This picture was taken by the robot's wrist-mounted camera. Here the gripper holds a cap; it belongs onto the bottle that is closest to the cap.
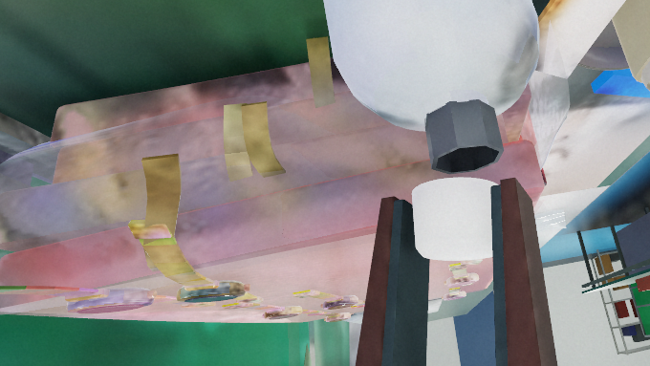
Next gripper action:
Tilt the cap's rear end 8 deg right, pivoting on its leading end. Move the cap 4.9 mm right and 4.3 mm toward the camera. Then push it straight on.
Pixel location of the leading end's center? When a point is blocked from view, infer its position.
(457, 192)
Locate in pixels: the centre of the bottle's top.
(467, 160)
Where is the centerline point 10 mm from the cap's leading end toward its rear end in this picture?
(458, 224)
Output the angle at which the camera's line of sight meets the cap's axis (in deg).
72
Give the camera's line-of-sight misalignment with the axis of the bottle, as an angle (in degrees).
68
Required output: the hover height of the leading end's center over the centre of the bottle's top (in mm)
8.5
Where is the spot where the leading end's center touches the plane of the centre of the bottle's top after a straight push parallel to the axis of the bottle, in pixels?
(452, 167)
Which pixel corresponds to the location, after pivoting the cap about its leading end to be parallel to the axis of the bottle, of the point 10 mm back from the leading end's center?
(462, 223)
